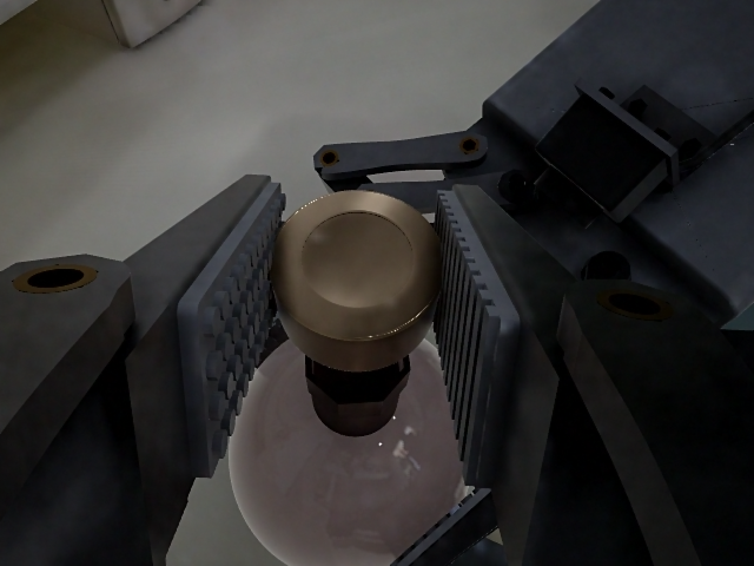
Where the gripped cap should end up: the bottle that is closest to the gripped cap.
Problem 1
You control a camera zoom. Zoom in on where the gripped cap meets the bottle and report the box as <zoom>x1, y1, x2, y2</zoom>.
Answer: <zoom>220, 130, 490, 400</zoom>
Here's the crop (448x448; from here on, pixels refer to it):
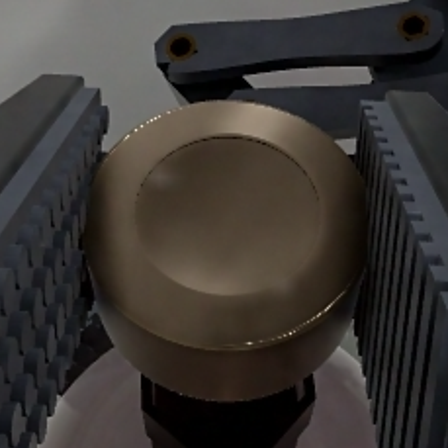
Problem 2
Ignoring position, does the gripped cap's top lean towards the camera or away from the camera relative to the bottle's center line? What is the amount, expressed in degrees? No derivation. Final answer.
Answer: 0 deg
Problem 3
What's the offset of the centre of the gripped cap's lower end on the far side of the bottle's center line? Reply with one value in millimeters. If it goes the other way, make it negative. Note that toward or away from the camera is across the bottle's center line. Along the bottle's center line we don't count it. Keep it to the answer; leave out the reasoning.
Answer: 2
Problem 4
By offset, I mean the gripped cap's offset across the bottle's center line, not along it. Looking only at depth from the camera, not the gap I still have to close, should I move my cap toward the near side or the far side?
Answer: Toward the near side.
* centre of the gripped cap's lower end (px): x=227, y=280
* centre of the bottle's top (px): x=227, y=369
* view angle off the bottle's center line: 23 deg
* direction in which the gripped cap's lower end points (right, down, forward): [-0.03, 0.49, 0.87]
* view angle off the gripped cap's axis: 28 deg
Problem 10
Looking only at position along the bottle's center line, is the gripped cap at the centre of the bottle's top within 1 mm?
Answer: no
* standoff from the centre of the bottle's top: 20 mm
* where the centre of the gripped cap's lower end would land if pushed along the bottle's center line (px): x=224, y=353
